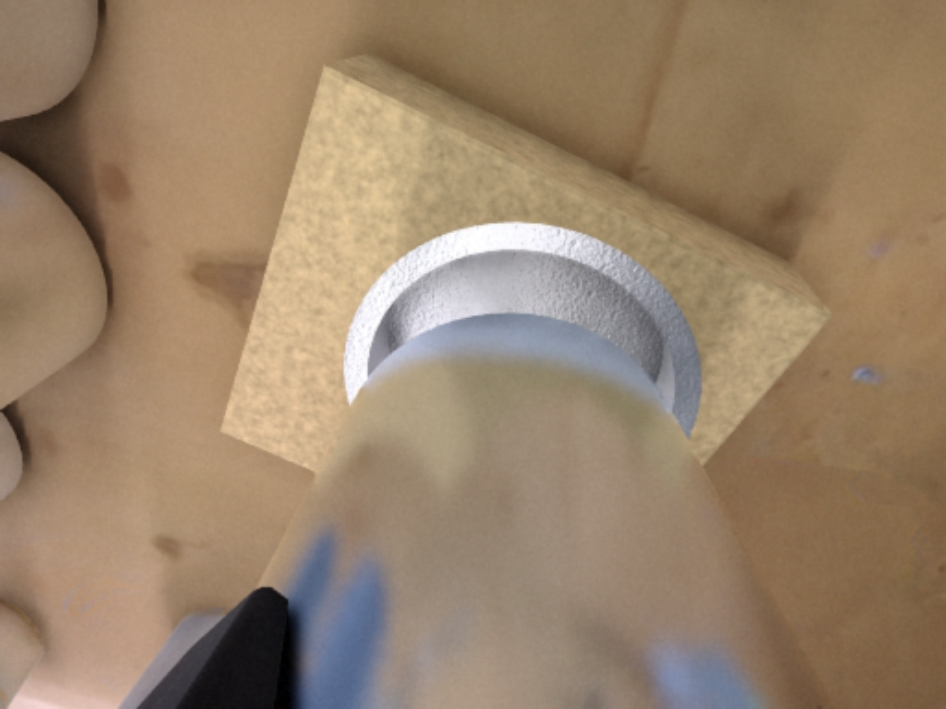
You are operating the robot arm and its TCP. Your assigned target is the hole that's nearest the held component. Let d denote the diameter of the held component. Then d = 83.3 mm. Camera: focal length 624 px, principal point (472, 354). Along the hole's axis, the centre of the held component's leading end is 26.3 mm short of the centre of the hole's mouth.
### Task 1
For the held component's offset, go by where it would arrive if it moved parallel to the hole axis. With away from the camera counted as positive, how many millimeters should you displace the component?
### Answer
-6.0 mm
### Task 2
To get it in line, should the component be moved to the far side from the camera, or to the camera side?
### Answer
To the camera side, 6.0 mm.
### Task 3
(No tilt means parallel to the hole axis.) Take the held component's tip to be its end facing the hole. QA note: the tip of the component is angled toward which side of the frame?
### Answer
Left
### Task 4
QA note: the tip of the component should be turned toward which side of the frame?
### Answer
Right
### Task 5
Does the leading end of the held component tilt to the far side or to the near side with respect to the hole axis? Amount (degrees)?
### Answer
8° to the far side
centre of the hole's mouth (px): (516, 394)
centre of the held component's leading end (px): (507, 473)
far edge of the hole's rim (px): (500, 507)
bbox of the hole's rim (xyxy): [367, 250, 674, 509]
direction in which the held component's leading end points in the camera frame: [0.05, -0.37, 0.93]
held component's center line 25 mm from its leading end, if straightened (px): (497, 550)
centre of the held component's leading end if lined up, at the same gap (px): (507, 454)
